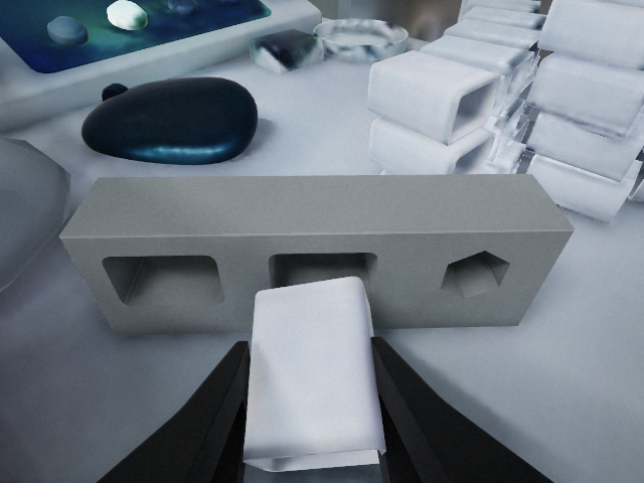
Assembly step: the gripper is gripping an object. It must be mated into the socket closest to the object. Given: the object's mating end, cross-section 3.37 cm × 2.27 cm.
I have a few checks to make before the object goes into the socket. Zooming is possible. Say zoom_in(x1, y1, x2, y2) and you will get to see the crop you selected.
zoom_in(160, 180, 450, 470)
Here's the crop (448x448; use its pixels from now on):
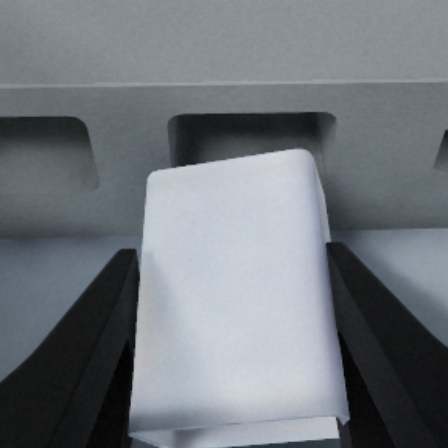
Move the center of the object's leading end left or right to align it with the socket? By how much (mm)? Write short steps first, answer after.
Leading end at (238, 184), socket at (251, 153)
Gap along the axis ≈ 8.1 mm
Pushed straight in, it lands at (237, 154)
Its miss has a component of 14.2 px left
Scale that way ≈ 4.63 px/mm
Offset = 14.2 / 4.63 = 3.1 mm
Answer: Right, 3.1 mm
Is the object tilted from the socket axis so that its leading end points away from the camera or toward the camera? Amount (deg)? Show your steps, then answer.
If it were straight, the object would be seen about 51° from end-on
It's seen about 61° from end-on
Its back end leans 61 - 51 = 10° away from the camera, so its leading end points toward the camera
Answer: Toward, 10°
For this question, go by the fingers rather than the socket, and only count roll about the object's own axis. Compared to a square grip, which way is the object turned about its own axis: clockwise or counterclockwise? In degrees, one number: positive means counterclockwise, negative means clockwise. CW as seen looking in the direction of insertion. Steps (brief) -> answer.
Across its leading end, its midline runs from (162, 195) to (318, 172)
Square in the fingers, that would run from (157, 186) to (318, 182)
So it's rolled about 14° counterclockwise
Answer: 14
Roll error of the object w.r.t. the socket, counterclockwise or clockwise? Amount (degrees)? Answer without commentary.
Counterclockwise, 14°
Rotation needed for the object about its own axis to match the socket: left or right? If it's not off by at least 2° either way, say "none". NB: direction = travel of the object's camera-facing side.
Right
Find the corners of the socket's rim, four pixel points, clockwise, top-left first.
(165, 114), (339, 111), (327, 187), (173, 190)
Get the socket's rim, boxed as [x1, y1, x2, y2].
[165, 111, 339, 190]
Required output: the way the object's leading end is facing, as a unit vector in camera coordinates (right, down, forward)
[-0.04, -0.80, 0.60]
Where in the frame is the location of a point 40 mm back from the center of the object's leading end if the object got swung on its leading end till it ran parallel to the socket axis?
(245, 381)
